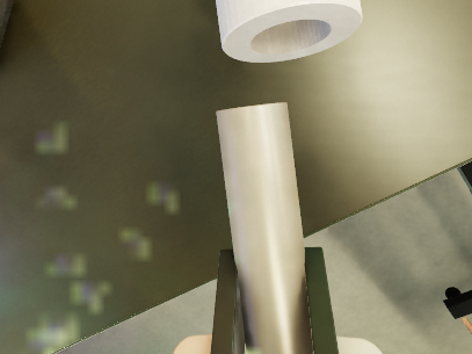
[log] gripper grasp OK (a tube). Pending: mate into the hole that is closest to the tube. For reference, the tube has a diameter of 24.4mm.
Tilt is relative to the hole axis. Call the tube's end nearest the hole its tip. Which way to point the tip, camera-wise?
Away from the camera.
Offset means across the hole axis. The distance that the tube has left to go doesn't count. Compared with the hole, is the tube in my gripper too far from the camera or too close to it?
It's too far from the camera.
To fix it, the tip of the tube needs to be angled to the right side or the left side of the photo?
It needs to be angled to the left side.
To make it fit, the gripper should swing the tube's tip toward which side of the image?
Left
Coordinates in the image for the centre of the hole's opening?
(289, 38)
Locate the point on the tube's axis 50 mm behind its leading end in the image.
(268, 249)
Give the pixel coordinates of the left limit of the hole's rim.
(250, 46)
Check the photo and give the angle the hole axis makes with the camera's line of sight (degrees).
69 deg
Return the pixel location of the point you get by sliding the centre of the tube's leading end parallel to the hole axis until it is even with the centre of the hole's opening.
(243, 49)
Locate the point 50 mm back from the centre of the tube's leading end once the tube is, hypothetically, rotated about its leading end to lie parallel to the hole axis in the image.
(272, 257)
